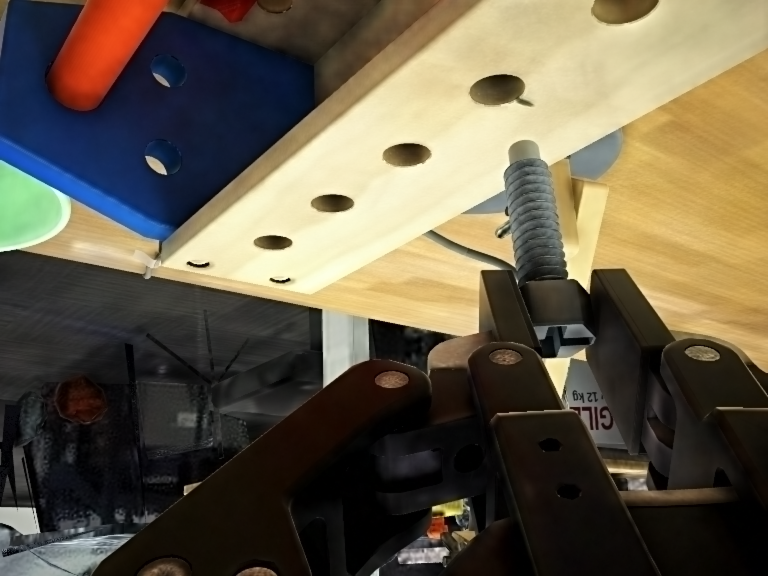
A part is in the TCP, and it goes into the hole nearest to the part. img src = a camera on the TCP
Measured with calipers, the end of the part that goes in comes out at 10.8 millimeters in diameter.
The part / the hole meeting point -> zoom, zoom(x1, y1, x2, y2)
zoom(350, 0, 750, 400)
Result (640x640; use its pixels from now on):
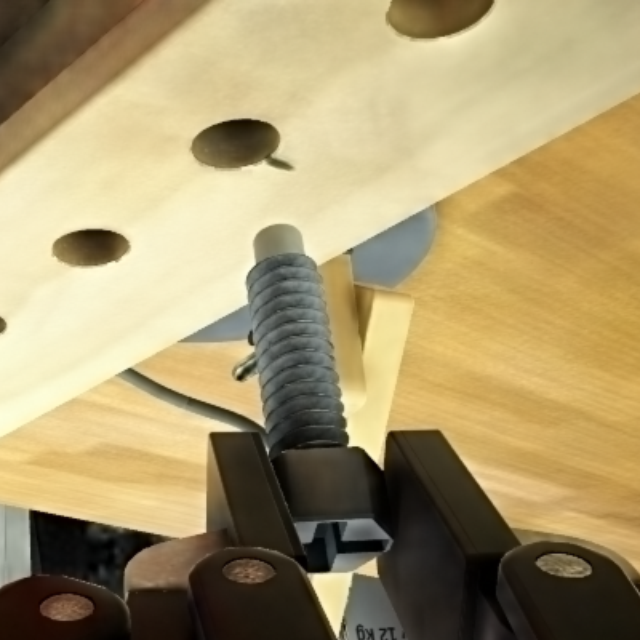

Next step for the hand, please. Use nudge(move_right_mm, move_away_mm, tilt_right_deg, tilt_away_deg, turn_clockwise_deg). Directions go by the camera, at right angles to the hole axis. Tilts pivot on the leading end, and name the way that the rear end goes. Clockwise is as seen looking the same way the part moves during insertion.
nudge(-4.9, 8.5, -2, 10, 0)

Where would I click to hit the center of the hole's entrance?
(235, 145)

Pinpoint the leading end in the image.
(277, 237)

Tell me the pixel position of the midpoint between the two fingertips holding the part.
(319, 501)

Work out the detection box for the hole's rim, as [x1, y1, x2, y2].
[191, 119, 280, 169]

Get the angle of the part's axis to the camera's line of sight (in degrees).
52.1°

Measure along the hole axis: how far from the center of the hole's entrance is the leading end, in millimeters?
22.1 mm

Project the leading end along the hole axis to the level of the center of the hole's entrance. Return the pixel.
(263, 111)

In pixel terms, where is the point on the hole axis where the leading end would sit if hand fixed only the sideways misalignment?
(247, 267)
